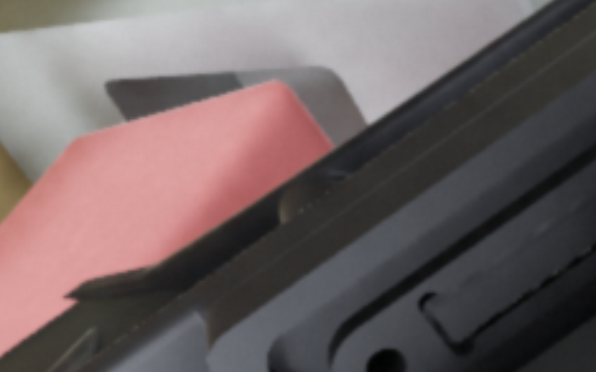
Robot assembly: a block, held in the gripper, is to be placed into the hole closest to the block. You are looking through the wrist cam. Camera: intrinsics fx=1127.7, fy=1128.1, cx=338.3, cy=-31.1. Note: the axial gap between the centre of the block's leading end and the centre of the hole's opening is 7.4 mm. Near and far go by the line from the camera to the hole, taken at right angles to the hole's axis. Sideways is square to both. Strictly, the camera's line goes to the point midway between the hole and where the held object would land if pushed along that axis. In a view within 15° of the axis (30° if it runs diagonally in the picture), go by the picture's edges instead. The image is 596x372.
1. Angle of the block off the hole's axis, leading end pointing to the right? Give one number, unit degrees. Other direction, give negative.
-2
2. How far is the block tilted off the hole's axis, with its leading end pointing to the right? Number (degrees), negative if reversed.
-2
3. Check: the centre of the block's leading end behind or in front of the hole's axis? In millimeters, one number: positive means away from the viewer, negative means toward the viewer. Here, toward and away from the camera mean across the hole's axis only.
-1.0
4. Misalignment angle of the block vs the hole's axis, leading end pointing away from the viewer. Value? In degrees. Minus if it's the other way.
3
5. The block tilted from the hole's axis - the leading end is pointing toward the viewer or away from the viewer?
away
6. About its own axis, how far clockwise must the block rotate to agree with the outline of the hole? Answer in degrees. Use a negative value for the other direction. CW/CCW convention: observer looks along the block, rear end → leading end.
8
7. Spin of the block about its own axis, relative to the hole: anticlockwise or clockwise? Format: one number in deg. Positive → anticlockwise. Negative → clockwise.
8
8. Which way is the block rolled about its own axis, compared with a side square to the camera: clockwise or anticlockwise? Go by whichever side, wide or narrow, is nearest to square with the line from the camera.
clockwise
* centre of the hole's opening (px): (284, 197)
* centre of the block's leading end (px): (267, 223)
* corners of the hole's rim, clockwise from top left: (98, 80), (333, 64), (483, 322), (248, 296)
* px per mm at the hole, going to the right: 5.1
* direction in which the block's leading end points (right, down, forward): [0.42, -0.57, 0.70]
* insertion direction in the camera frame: [0.47, -0.59, 0.66]
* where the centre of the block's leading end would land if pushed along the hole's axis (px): (286, 195)
